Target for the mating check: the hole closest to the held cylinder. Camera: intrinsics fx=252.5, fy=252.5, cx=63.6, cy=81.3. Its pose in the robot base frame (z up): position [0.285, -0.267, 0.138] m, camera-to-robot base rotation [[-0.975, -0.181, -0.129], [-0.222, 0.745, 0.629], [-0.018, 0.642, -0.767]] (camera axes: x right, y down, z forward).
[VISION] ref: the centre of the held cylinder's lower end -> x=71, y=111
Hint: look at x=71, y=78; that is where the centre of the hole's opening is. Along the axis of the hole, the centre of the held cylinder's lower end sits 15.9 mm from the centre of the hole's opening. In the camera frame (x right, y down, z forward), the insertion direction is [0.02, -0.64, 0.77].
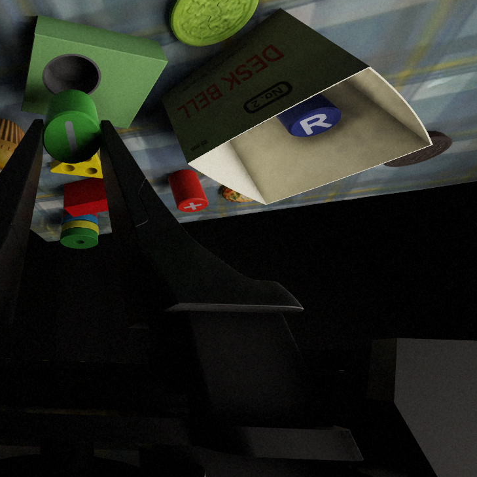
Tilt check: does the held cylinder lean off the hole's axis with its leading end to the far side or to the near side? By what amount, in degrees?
far side, 22°
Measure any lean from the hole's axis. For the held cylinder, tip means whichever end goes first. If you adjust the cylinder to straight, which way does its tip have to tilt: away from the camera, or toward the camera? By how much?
Toward the camera, 22 degrees
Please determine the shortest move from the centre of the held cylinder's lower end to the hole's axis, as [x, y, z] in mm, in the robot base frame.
[2.7, -11.5, 0.0]
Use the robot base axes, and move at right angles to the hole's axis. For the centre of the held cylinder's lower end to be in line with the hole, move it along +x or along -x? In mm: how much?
+x, 2.7 mm
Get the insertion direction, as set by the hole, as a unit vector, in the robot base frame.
[0.00, 0.00, -1.00]
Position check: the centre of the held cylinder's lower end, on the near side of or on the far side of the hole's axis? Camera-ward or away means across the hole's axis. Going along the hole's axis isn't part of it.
far side
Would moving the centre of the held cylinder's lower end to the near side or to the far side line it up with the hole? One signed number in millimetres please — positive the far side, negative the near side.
-11.9
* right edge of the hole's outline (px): x=98, y=78
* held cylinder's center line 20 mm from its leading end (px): x=71, y=128
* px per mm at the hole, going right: 1.7
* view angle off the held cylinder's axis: 25°
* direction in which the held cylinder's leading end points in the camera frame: [0.02, -0.31, 0.95]
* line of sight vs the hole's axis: 39°
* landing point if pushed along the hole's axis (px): x=71, y=92
